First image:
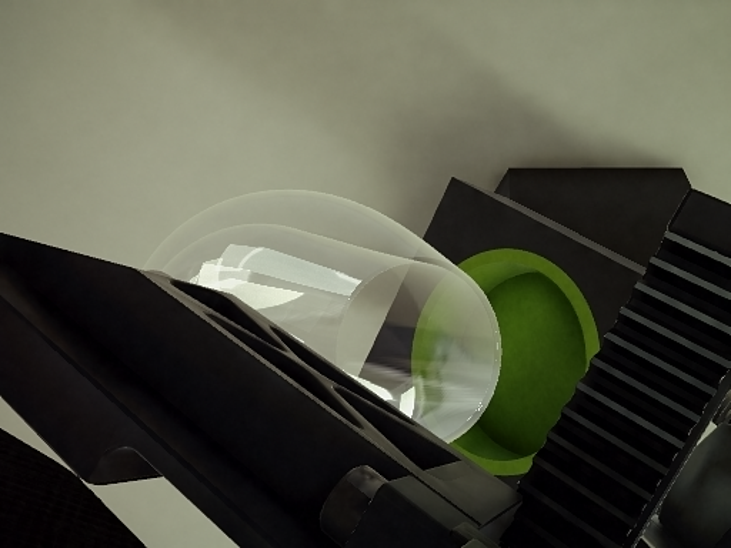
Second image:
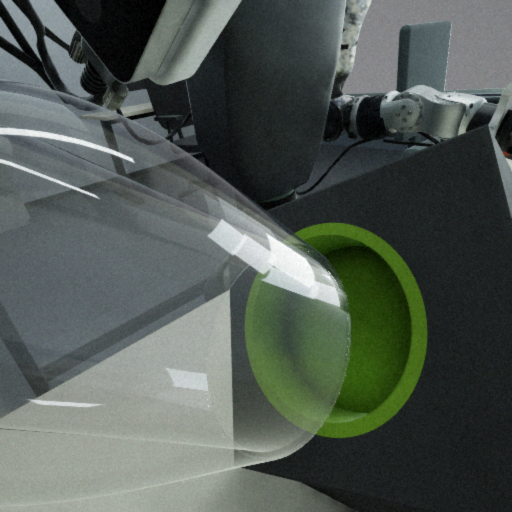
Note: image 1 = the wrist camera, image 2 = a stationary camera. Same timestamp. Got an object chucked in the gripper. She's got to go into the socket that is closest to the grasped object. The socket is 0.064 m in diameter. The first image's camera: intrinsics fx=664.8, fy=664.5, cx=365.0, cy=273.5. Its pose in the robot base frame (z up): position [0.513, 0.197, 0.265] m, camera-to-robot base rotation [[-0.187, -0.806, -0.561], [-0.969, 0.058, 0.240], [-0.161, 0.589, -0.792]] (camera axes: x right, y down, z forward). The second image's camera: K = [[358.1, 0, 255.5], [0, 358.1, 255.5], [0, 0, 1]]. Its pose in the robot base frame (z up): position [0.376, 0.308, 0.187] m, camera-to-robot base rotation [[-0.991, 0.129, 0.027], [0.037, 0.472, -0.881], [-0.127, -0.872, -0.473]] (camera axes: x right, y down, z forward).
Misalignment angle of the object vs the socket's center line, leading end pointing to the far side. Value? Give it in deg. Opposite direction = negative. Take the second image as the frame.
-7
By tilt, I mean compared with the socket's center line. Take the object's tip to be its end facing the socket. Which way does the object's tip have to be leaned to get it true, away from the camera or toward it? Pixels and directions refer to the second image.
Away
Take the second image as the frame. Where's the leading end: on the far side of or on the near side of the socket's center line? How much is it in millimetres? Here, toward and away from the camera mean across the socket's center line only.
4.0 mm to the near side
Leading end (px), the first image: (411, 351)
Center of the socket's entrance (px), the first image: (494, 358)
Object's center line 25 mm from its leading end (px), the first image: (365, 346)
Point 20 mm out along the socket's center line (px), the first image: (456, 355)
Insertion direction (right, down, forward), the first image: [0.72, 0.15, 0.68]
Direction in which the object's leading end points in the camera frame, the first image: [0.55, 0.15, 0.82]
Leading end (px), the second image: (264, 341)
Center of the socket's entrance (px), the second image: (318, 323)
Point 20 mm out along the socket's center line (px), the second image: (282, 321)
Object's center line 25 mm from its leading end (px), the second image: (186, 321)
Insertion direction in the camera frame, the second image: [0.68, 0.17, 0.71]
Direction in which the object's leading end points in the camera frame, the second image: [0.75, 0.33, 0.57]
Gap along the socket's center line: 32.7 mm
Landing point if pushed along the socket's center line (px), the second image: (328, 340)
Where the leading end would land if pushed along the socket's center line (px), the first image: (477, 358)
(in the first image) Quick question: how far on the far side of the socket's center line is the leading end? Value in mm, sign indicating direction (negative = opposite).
7.0
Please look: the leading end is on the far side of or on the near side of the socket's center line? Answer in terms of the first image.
Far side
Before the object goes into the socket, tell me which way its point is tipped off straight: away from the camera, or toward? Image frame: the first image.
Away
